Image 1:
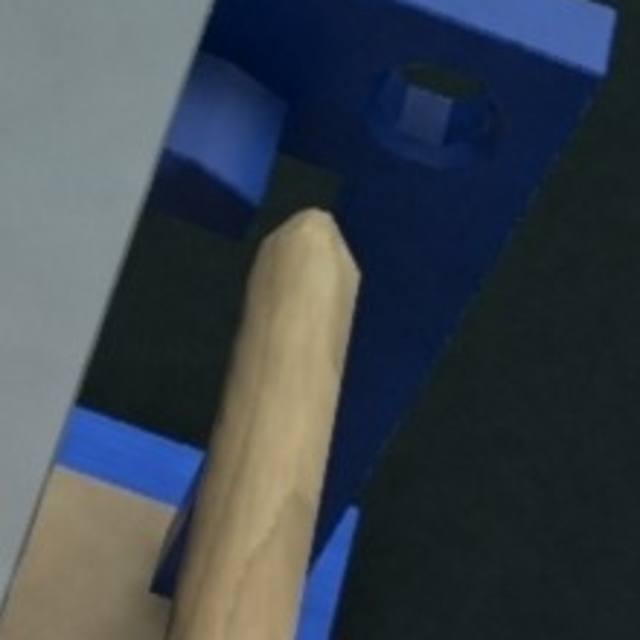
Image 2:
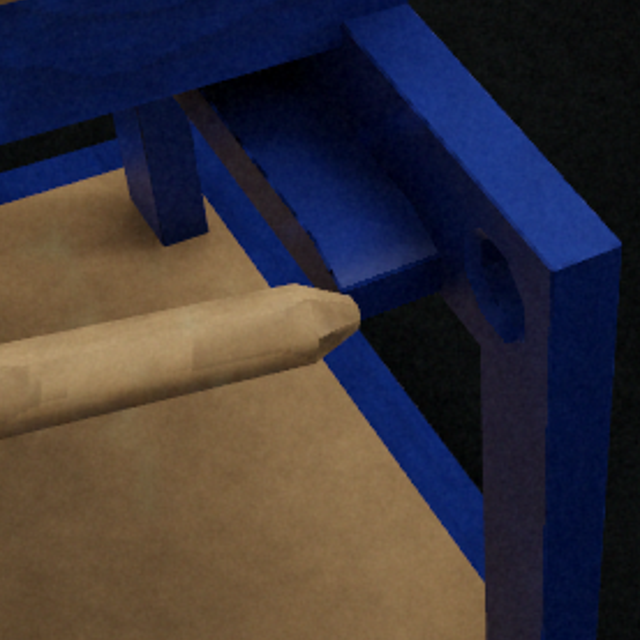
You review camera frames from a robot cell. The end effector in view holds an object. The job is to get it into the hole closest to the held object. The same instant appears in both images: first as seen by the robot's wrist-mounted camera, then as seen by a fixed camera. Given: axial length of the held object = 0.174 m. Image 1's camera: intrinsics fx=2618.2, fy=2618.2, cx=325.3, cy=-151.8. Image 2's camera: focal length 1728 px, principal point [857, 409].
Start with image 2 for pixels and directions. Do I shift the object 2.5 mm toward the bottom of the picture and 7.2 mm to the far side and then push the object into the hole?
Not yet. That move goes the wrong way. Tilt the object's back end 8 degrees toward the bottom of the picture and 10 degrees to the far side, pivoting on its leading end. Shift the object 2.5 mm toward the bottom of the picture and 7.2 mm to the near side. Then slide it straight in.
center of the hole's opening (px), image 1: [434, 115]
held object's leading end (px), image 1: [314, 224]
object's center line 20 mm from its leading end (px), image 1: [279, 395]
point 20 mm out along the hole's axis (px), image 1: [387, 306]
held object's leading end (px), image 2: [353, 312]
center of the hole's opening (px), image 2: [494, 286]
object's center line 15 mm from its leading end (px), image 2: [208, 345]
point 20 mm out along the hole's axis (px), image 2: [306, 359]
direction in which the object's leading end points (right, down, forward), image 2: [0.73, -0.24, 0.64]
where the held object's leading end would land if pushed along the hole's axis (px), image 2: [462, 271]
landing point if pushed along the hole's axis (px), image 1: [346, 113]
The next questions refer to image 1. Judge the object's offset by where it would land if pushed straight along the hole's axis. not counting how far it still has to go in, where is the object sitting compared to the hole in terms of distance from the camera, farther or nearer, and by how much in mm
farther, 2.7 mm
